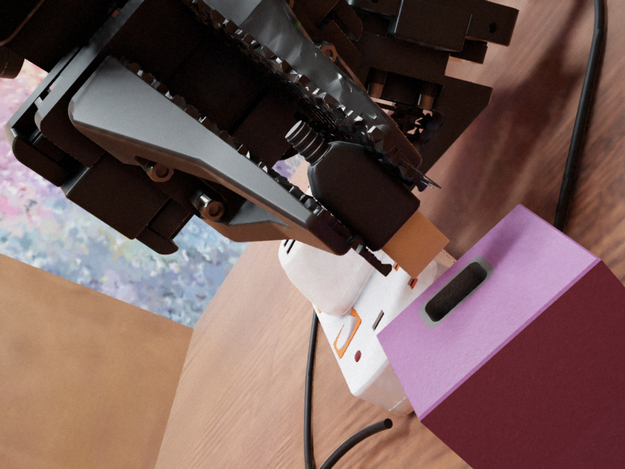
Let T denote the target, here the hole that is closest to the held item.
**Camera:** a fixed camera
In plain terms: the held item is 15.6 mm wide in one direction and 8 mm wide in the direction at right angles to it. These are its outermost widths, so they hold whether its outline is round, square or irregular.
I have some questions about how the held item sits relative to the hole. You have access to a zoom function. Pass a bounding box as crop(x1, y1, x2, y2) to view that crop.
crop(210, 70, 530, 390)
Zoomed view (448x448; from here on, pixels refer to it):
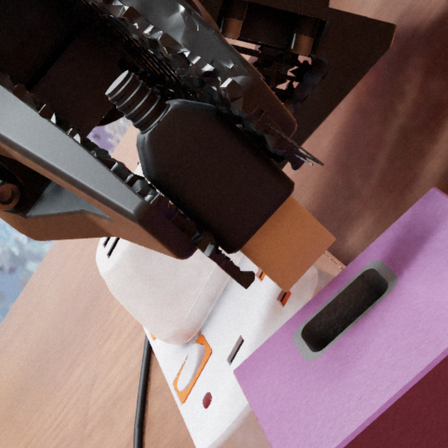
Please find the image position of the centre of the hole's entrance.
(343, 309)
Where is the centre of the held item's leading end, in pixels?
(306, 262)
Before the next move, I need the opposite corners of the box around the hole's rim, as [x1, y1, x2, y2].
[297, 264, 392, 356]
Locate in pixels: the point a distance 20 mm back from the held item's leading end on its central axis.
(222, 182)
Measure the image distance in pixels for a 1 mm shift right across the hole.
5.9
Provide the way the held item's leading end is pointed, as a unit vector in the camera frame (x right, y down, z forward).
[0.71, 0.65, 0.27]
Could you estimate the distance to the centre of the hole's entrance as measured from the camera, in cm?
17.5 cm
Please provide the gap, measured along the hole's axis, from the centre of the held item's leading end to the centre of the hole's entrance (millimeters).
12
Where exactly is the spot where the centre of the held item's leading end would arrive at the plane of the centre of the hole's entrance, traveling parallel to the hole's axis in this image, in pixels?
(351, 308)
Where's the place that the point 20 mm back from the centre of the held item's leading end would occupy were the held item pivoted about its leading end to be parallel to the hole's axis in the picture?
(227, 182)
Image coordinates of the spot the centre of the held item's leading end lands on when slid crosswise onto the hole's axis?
(299, 264)
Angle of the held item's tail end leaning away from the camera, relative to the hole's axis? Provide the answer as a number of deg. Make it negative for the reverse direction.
5
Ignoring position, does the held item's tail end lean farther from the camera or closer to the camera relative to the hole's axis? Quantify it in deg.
5° farther
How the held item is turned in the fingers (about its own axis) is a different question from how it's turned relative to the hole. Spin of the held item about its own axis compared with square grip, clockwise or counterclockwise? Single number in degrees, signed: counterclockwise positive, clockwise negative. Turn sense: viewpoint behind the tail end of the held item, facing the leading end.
-2
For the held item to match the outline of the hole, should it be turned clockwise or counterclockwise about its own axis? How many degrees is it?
7° clockwise
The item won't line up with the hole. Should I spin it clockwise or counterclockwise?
Spin it 7° clockwise.
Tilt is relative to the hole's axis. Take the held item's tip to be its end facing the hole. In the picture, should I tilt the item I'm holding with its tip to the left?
Yes
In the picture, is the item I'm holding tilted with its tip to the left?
No
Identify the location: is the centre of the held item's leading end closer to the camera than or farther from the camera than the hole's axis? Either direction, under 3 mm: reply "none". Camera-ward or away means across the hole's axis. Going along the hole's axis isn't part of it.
none
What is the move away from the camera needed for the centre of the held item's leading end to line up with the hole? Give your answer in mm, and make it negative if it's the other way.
1
